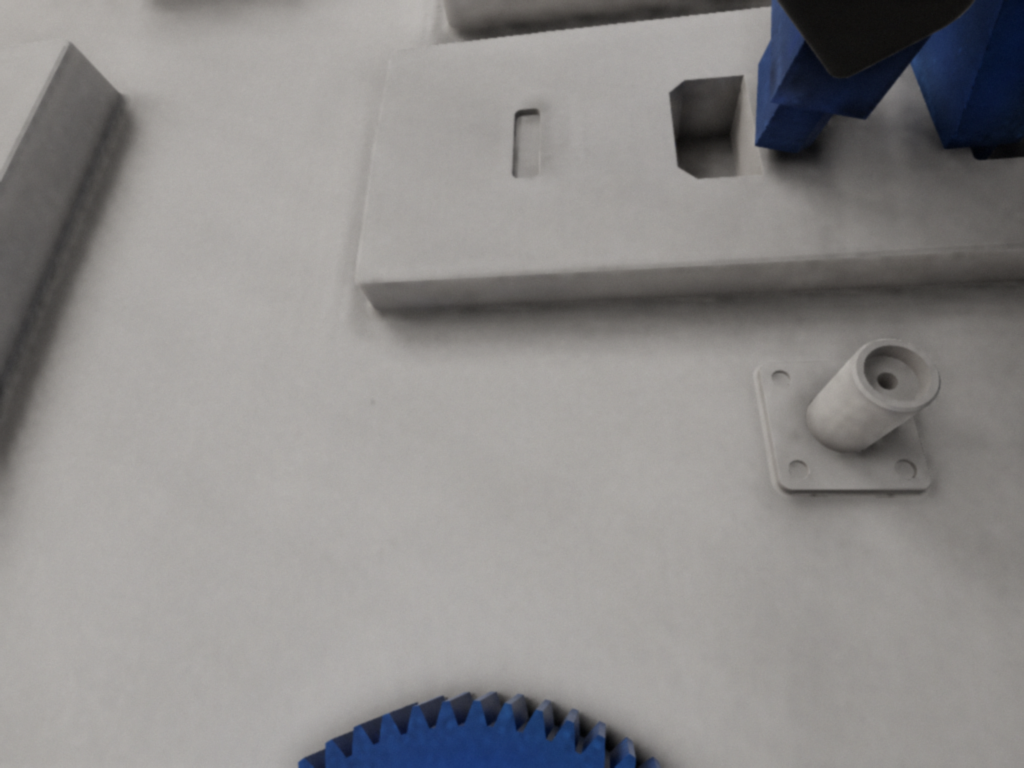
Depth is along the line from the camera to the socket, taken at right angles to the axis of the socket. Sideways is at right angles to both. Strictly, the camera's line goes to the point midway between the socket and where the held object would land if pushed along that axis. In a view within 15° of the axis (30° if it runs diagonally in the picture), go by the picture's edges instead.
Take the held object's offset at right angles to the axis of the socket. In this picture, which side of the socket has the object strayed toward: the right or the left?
It has strayed toward the right.
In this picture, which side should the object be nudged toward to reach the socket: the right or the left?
It should be nudged toward the left.
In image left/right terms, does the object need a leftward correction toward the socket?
Yes
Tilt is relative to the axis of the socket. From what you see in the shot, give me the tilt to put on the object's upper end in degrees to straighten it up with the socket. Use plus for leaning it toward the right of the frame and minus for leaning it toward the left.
-11.1°
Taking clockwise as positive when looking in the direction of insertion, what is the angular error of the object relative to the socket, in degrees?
9.5°
